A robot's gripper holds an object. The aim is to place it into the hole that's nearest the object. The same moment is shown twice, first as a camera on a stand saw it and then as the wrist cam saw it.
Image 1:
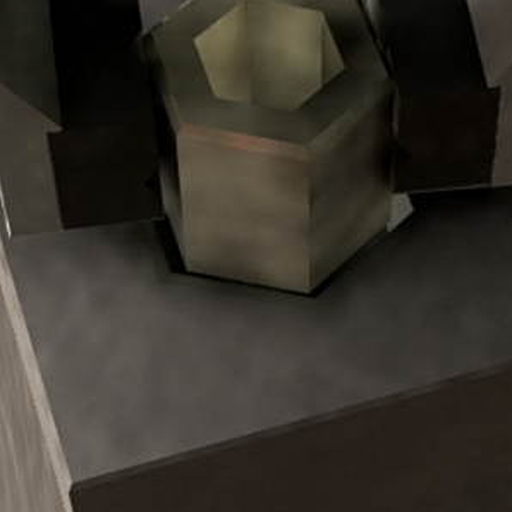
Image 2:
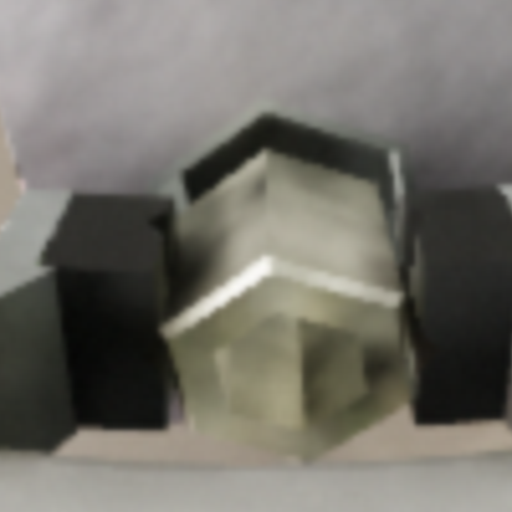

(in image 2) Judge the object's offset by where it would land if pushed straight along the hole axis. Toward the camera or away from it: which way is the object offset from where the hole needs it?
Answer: Away
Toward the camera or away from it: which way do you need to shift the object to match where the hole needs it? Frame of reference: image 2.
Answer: Toward
